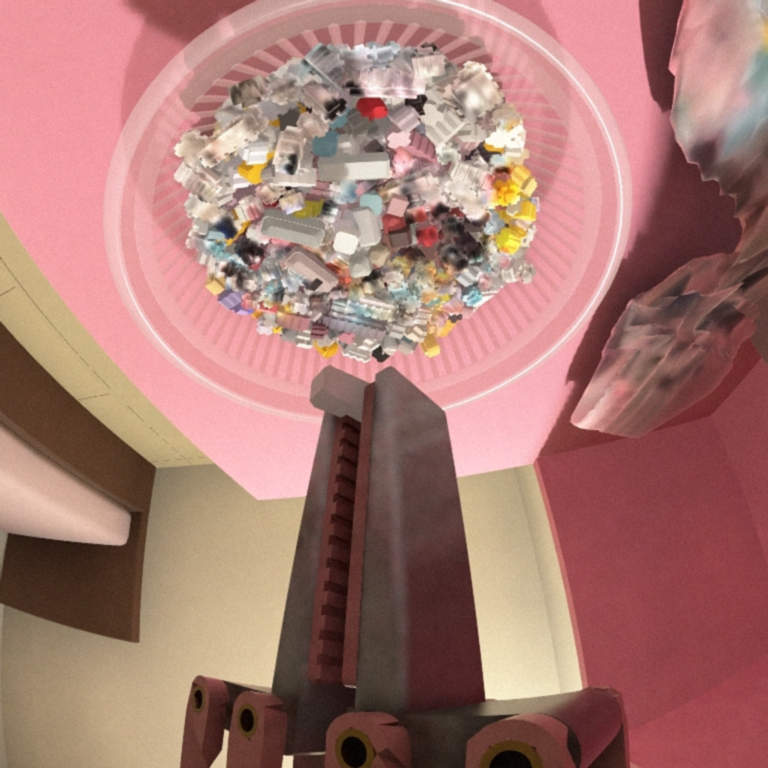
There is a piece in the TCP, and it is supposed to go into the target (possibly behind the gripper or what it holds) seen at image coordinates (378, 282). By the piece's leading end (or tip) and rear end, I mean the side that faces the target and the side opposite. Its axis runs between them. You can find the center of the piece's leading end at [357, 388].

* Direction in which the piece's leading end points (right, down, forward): [-0.03, -0.78, 0.63]
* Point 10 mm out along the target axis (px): [381, 306]
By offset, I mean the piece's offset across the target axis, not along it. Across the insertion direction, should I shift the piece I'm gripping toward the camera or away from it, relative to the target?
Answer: I should shift it away from the camera.
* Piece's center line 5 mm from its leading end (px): [357, 407]
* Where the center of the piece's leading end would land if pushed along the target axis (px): [350, 280]
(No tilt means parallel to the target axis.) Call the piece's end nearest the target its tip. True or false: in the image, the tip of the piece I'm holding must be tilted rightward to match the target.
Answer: False
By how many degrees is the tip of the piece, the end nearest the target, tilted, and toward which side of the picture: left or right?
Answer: 4° to the right
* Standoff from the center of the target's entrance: 37 mm
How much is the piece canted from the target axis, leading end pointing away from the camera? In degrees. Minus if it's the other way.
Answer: 3
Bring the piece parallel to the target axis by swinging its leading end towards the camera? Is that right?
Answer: Yes
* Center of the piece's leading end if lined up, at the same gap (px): [393, 390]
